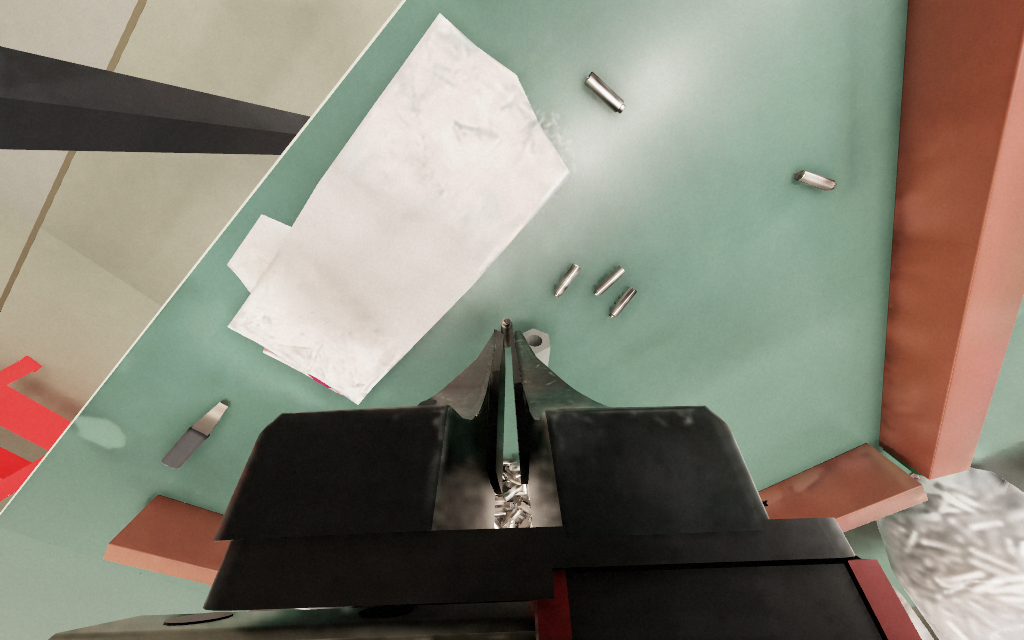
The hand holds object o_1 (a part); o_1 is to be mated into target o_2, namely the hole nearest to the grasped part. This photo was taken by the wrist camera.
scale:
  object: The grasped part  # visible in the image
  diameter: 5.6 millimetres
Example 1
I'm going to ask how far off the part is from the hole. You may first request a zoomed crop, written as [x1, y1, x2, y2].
[430, 280, 550, 400]
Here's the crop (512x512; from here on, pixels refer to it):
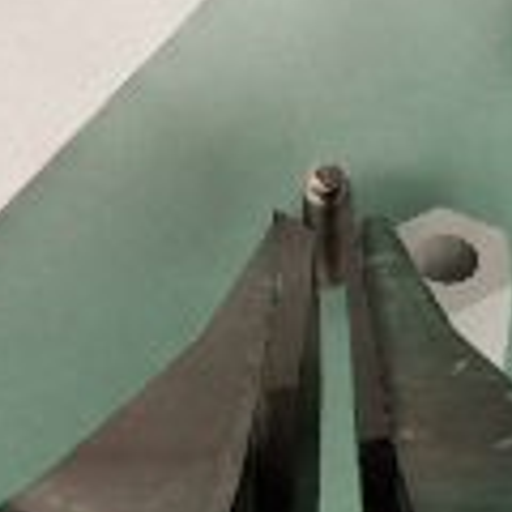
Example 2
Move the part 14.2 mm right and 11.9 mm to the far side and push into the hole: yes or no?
No. Tilt the part's rear end 14 deg to the far side, pivoting on its leading end. Then make that move, and guide it straight in.
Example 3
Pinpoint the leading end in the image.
(329, 269)
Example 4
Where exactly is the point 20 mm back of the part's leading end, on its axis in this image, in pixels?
(325, 179)
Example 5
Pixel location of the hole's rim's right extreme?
(479, 260)
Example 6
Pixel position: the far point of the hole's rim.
(445, 234)
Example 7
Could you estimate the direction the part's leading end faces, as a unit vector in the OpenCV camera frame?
[0.00, 0.53, 0.85]
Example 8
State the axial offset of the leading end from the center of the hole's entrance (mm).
10.6 mm
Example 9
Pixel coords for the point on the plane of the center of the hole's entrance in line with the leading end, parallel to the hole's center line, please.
(329, 326)
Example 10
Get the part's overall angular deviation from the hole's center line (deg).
14 deg
